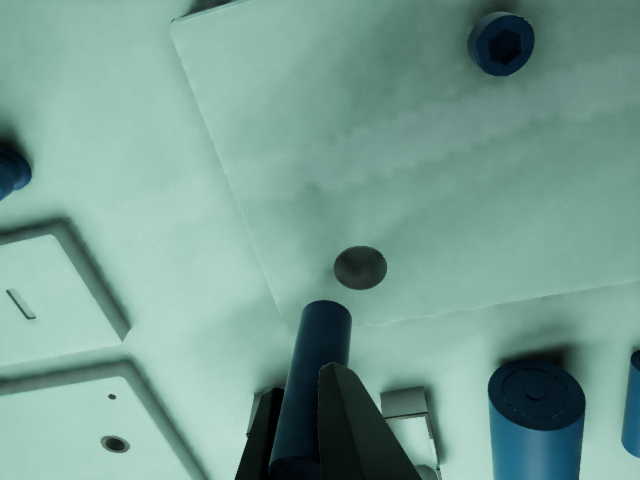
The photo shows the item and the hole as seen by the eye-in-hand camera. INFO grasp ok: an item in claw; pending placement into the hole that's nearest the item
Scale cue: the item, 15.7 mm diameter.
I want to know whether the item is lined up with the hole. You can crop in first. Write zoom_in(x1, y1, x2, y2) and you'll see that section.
zoom_in(160, 150, 490, 480)
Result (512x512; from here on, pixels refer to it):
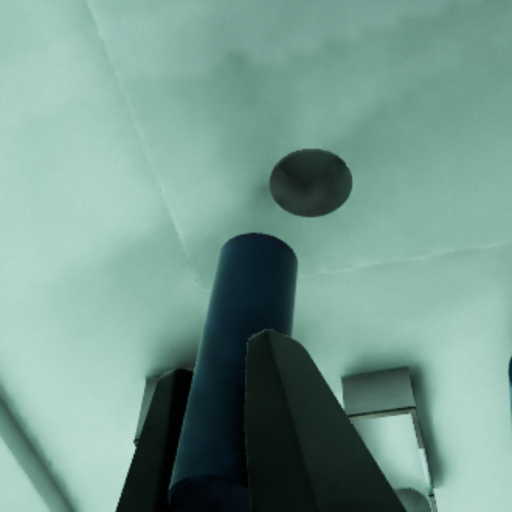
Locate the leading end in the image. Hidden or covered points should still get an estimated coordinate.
[258, 260]
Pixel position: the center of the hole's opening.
[310, 184]
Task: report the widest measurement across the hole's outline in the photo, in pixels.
83
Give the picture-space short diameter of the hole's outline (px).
67
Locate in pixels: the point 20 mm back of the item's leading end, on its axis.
[246, 342]
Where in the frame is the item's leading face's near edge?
[257, 231]
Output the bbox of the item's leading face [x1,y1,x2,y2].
[219, 231, 298, 288]
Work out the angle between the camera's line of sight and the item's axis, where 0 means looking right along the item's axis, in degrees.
46
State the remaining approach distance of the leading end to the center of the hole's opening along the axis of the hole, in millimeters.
12.6 mm
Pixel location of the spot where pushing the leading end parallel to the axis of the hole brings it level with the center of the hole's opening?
[260, 221]
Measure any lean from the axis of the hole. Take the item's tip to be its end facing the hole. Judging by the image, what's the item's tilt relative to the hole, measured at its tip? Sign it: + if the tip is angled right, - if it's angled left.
5°
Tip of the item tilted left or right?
Right
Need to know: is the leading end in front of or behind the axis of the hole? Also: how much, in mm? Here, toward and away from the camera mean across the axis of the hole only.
9.5 mm behind
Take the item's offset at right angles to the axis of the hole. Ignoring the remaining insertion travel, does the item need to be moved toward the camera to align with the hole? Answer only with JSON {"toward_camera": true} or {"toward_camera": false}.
{"toward_camera": true}
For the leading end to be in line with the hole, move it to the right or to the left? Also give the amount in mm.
10.7 mm right
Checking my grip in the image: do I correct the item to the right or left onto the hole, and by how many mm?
Right, 10.7 mm
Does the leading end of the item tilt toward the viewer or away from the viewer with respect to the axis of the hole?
toward
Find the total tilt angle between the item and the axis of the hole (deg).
7
